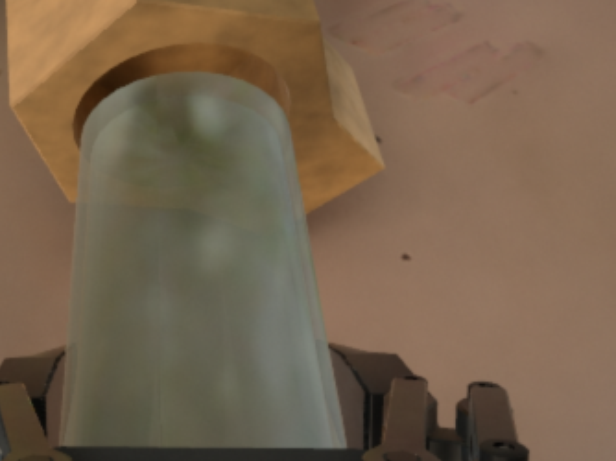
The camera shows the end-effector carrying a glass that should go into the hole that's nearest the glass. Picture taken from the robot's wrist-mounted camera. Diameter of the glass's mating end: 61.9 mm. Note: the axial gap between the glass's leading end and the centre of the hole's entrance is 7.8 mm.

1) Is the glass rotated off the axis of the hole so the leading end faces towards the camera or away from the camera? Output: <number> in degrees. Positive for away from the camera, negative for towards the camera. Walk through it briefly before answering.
If it were straight, the glass would be seen about 52° from end-on
It's seen about 51° from end-on
Its tail end leans 52 - 51 = 1° towards the camera, so its leading end points away from the camera
=> 1
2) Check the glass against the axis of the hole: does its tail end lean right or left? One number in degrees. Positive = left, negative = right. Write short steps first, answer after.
Leading end at (185, 144)
50 mm back along its center line: (193, 296)
If it were straight, that would be at (212, 295)
The difference has a component of 19.2 px left
At about 3.92 px/mm, that's 19.2 / 3.92 = 4.9 mm
Its tail end leans asin(4.9 / 50) = 6° that way, so its leading end points right
=> 6
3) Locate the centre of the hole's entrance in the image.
(182, 122)
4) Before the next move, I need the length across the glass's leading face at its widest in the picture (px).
210 px
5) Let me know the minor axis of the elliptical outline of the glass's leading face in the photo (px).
131 px
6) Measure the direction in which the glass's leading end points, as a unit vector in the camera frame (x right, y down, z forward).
[-0.02, -0.82, 0.57]
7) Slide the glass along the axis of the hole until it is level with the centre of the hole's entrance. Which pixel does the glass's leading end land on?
(181, 123)
